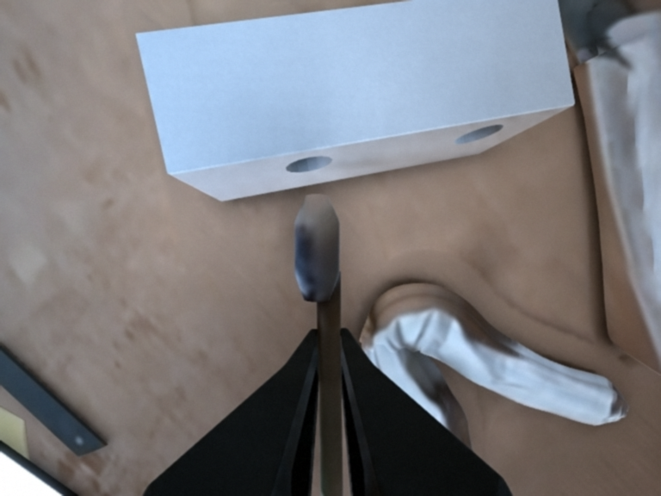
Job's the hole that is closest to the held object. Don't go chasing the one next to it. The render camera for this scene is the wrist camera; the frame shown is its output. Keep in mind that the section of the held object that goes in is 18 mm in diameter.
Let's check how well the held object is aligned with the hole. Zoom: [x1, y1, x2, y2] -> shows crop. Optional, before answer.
[240, 130, 500, 390]
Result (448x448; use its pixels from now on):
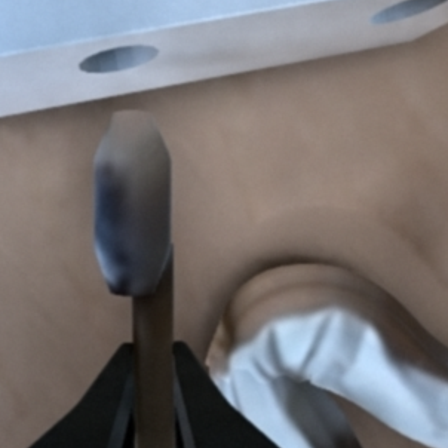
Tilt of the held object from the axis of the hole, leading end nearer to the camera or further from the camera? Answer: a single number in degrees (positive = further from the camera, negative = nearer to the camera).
1
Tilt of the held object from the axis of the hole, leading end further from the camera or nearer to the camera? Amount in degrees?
1 degree further
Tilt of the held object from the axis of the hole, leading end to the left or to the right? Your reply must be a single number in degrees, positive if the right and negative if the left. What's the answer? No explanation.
11
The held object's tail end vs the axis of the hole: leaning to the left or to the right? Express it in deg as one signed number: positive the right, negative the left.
-11
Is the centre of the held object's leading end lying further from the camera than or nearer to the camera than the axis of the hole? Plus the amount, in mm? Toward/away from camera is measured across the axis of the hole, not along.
1.5 mm nearer
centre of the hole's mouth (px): (119, 60)
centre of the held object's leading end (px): (132, 113)
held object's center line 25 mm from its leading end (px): (133, 221)
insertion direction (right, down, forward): [-0.20, -0.98, -0.04]
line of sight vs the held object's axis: 80 degrees
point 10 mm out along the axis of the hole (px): (127, 102)
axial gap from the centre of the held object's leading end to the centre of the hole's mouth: 13.0 mm
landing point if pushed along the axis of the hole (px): (120, 57)
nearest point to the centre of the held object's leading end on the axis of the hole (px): (130, 115)
